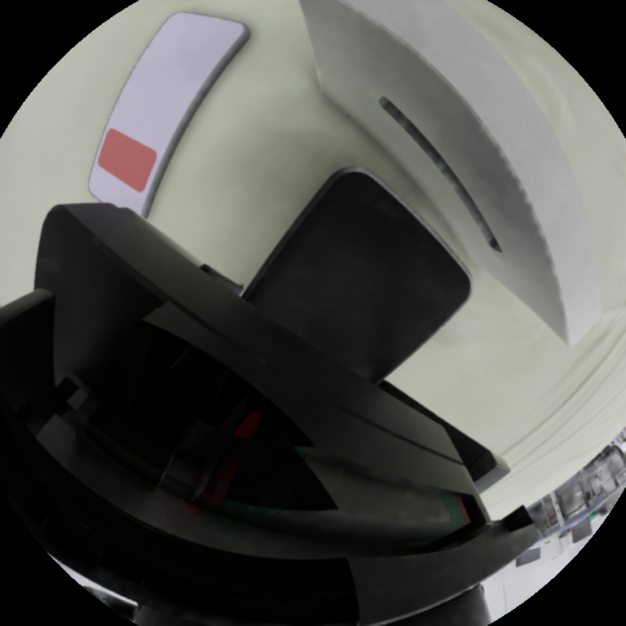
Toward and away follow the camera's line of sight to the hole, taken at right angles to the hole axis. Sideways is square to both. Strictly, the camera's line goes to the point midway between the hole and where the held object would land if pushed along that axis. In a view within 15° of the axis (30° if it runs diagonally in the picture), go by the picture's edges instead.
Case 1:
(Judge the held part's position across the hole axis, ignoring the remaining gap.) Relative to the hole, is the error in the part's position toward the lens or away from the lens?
Away from the lens
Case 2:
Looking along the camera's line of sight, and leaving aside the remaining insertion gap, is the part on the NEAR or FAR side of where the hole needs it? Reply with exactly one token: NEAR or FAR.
FAR
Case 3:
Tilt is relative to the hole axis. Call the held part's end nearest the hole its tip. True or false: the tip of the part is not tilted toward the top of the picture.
False
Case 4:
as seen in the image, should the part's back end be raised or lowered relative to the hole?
it should be raised.
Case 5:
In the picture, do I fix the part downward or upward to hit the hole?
Fix it upward in the picture.
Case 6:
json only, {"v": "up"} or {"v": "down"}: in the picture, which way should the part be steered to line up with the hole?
{"v": "up"}
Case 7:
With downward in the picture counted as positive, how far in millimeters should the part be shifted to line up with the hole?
-7.2 mm
